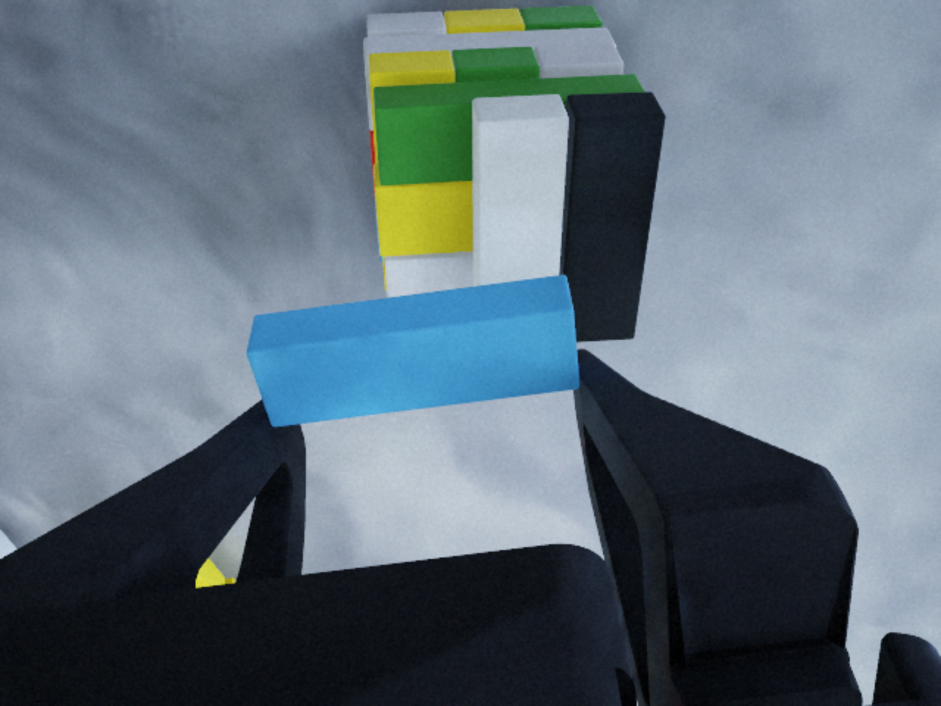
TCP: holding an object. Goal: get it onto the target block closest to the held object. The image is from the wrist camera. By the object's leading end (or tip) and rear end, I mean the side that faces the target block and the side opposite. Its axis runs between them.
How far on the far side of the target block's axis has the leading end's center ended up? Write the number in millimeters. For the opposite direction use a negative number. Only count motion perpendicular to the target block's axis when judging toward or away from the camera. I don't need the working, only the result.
-2.9
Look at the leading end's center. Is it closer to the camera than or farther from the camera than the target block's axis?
Closer
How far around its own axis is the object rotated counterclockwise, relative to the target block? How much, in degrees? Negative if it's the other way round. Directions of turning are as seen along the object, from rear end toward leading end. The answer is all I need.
+6
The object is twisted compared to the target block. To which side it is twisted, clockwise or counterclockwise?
Counterclockwise
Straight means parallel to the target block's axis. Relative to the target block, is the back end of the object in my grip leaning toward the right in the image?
No
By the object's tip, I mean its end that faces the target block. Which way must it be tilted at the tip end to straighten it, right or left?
left
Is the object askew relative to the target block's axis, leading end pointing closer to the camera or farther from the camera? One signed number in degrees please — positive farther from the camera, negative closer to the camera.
+1
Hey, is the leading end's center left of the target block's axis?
Yes
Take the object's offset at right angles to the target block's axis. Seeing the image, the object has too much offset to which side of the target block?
The left
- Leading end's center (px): (416, 332)
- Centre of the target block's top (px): (425, 221)
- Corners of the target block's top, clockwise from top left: (372, 187), (473, 180), (474, 253), (379, 259)
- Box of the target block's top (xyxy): [372, 180, 474, 259]
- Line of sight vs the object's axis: 37°
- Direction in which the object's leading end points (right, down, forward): [-0.04, -0.62, 0.78]
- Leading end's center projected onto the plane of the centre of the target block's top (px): (405, 210)
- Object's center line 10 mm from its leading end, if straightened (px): (420, 371)
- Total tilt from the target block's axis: 3°
